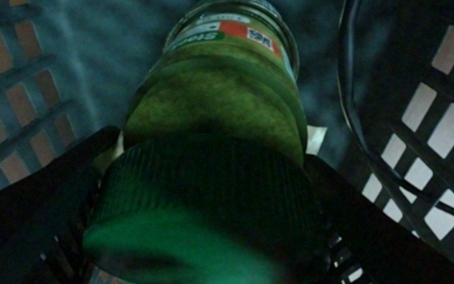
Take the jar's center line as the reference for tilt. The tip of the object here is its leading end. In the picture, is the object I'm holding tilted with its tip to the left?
Yes
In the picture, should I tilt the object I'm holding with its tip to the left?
No
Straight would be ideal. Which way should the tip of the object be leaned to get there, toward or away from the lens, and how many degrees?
Away from the lens, 10°
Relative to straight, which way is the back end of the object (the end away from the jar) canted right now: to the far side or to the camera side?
Far side
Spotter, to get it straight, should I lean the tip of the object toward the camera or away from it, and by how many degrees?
Away from the camera, 10°
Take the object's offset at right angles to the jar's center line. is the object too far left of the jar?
no
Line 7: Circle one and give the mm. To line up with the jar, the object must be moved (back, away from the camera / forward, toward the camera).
Forward, toward the camera, 9 mm
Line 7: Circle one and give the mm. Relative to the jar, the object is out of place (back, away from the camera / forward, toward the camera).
Back, away from the camera, 9 mm
